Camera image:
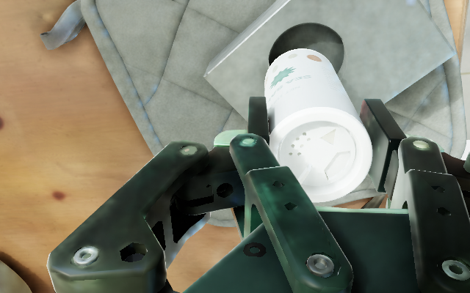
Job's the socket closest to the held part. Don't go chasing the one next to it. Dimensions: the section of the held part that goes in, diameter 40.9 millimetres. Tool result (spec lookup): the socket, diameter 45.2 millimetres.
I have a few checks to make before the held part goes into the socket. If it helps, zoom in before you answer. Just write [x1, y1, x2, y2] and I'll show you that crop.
[150, 0, 400, 250]
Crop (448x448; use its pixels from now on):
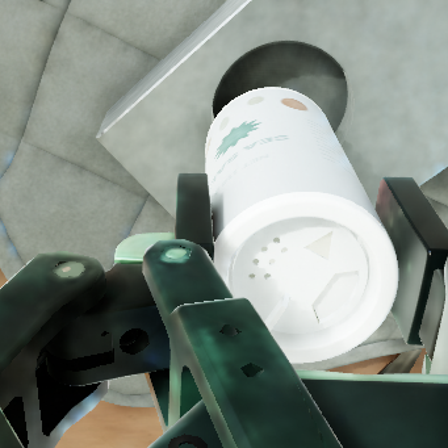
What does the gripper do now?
Move the held part 6.6 mm right and 9.8 mm closer to the camera. Then push it straight in.
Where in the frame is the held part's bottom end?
x=268, y=149
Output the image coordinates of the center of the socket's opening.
x=282, y=112
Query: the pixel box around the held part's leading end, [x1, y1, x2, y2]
[205, 86, 332, 207]
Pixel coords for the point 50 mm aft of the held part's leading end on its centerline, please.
x=283, y=212
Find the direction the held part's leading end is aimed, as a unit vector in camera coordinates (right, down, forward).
[0.07, -0.47, 0.88]
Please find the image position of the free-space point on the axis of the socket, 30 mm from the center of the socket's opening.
x=290, y=145
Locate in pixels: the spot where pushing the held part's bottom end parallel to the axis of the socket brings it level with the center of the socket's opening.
x=268, y=145
